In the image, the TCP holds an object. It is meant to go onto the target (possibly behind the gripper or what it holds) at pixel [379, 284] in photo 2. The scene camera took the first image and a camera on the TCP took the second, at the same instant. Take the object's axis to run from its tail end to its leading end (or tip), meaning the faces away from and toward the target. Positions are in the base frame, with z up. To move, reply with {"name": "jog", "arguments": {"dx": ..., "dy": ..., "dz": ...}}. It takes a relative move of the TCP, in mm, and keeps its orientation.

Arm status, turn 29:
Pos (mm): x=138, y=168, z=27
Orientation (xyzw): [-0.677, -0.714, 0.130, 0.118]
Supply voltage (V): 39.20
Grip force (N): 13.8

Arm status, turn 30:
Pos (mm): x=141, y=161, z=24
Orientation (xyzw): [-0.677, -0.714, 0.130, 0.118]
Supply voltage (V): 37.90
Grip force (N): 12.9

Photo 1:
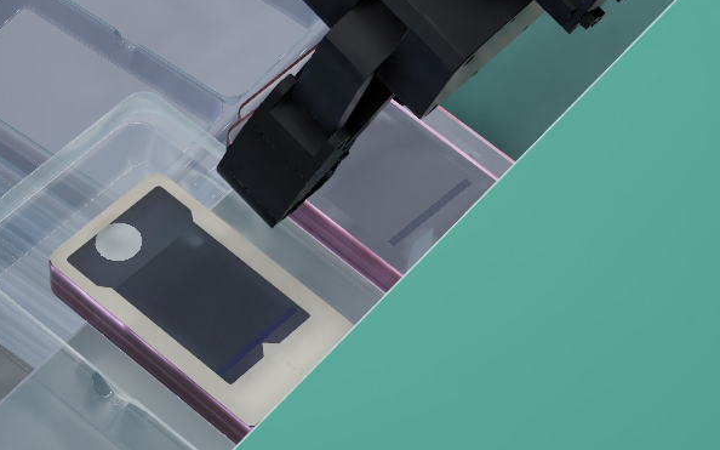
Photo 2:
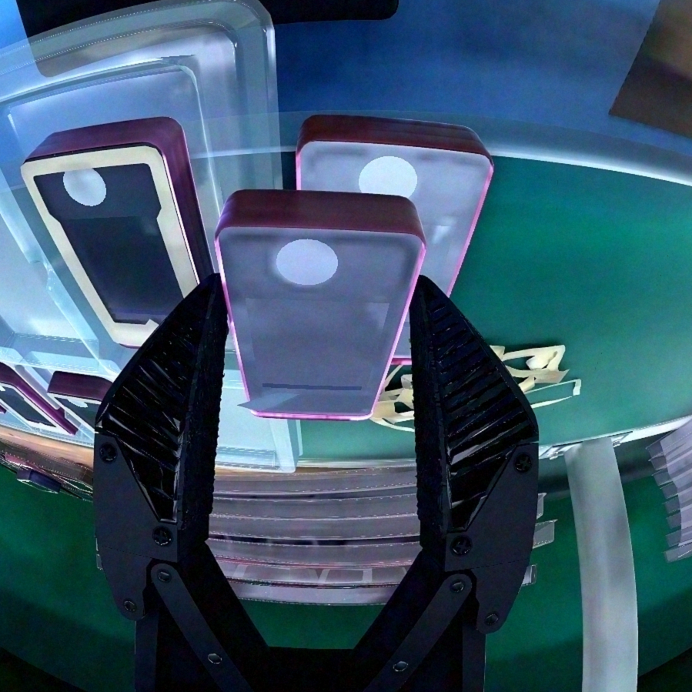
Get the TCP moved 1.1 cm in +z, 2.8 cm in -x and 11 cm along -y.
{"name": "jog", "arguments": {"dx": -28, "dy": -110, "dz": 11}}
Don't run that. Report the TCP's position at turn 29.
x=138, y=168, z=27
